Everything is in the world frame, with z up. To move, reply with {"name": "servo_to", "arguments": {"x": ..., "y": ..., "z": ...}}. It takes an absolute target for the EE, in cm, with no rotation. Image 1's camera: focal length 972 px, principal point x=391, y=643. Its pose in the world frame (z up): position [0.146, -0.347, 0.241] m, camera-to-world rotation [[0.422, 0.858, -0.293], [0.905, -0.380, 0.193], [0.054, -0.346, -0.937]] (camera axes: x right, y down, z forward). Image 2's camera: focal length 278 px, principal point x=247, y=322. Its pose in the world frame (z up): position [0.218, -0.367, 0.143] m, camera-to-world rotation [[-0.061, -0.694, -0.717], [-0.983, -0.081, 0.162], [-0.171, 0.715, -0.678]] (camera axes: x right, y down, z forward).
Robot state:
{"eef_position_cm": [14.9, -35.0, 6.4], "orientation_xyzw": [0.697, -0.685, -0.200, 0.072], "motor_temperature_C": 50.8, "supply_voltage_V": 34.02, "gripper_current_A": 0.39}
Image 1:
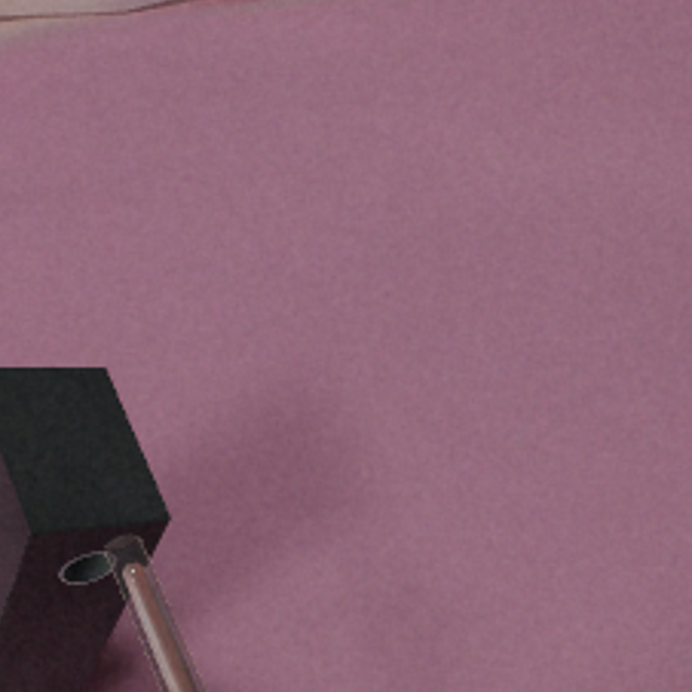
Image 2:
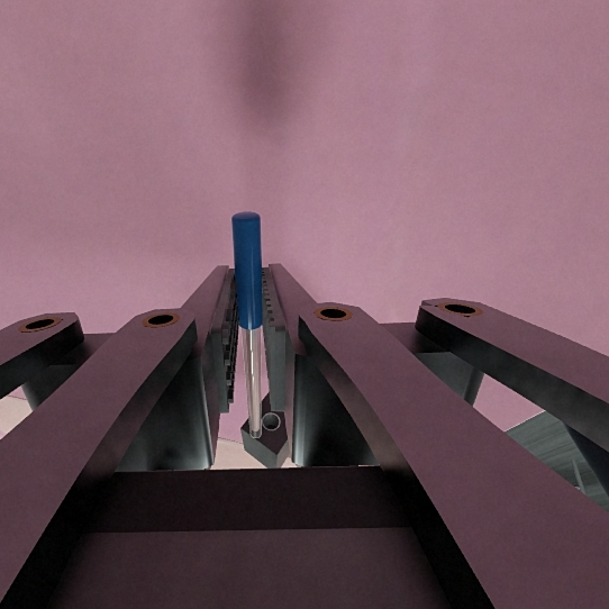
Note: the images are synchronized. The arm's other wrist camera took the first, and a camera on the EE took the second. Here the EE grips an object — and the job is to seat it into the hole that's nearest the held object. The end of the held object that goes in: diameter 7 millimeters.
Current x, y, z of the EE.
[14.9, -35.0, 6.4]
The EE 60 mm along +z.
{"name": "servo_to", "arguments": {"x": 14.9, "y": -35.0, "z": 12.4}}
